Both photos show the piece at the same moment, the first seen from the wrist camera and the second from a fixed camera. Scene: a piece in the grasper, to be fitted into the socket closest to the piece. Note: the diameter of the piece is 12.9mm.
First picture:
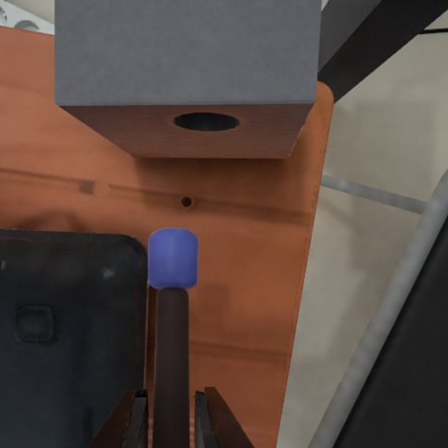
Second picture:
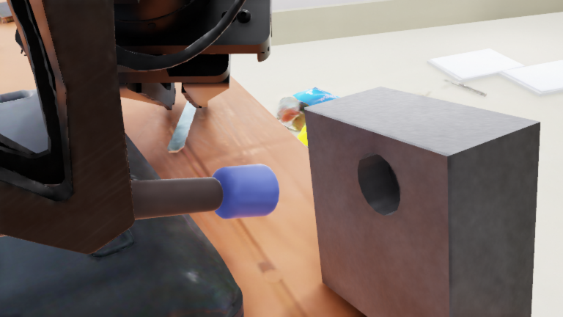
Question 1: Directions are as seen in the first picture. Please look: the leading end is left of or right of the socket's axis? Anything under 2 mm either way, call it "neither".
left
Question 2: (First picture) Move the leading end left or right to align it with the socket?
right
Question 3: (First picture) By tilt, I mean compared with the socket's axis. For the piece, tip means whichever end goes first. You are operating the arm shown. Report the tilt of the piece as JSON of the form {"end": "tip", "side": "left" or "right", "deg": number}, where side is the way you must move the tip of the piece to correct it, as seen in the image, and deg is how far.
{"end": "tip", "side": "right", "deg": 2}
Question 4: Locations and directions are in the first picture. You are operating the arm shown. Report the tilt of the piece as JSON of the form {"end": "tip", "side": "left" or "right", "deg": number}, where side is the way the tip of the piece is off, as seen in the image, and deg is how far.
{"end": "tip", "side": "left", "deg": 2}
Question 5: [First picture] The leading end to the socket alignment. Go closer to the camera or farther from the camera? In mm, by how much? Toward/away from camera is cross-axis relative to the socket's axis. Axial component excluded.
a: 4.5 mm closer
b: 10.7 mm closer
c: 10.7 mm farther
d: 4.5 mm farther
d
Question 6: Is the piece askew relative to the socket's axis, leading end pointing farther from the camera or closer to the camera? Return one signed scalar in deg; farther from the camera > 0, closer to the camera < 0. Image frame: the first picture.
16
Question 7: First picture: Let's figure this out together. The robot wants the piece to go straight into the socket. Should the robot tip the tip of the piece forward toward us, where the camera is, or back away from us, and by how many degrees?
Forward toward us, 16 degrees.
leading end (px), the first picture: (173, 232)
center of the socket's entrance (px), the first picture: (206, 122)
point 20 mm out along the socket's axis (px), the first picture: (203, 199)
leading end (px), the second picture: (269, 189)
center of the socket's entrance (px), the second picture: (377, 184)
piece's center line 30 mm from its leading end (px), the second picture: (156, 198)
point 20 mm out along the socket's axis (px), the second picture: (315, 207)
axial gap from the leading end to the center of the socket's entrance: 28.9 mm
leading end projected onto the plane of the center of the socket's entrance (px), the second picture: (360, 158)
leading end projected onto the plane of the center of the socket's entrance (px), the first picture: (177, 116)
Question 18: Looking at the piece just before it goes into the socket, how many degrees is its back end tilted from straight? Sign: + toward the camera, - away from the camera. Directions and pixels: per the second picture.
+11°
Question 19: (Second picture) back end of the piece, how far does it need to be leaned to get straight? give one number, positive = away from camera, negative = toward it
+11°
